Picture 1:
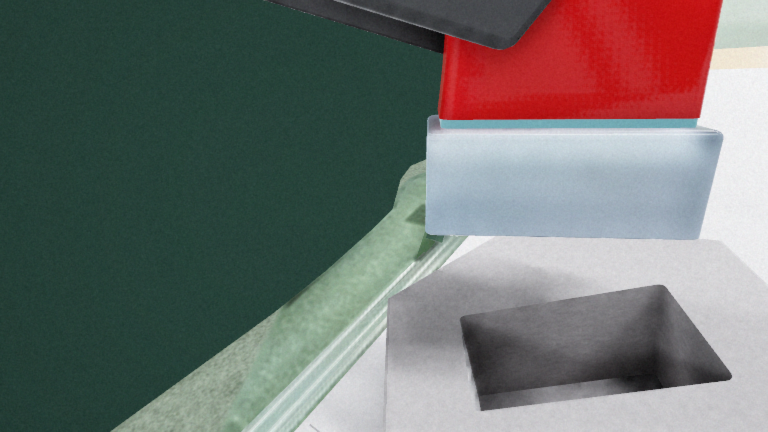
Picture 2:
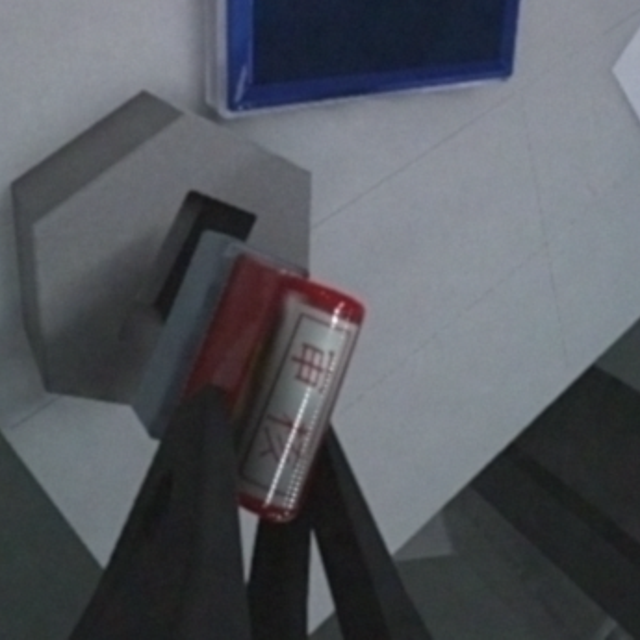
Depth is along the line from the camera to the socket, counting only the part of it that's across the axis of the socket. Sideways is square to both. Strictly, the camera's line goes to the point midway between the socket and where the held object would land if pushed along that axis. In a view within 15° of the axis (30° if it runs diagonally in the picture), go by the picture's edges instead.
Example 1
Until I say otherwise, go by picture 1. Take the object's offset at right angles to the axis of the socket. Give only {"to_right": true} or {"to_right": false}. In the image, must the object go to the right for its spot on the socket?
{"to_right": true}
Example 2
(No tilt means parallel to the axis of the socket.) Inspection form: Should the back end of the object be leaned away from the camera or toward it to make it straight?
The back end should be leaned 16° toward the camera.
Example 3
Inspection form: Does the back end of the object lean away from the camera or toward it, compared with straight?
The back end leans 16° away from the camera.
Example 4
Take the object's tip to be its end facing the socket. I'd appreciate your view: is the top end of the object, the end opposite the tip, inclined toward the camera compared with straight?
No
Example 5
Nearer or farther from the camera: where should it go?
nearer
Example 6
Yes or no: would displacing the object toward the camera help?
Yes
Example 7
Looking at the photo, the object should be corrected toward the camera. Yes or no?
Yes
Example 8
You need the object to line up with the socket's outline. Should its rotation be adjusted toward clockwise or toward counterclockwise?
It should be adjusted toward counterclockwise.
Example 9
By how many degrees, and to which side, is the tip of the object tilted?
10° to the left
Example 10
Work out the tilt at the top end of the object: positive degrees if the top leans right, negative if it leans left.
+10°
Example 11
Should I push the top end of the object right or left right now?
Left
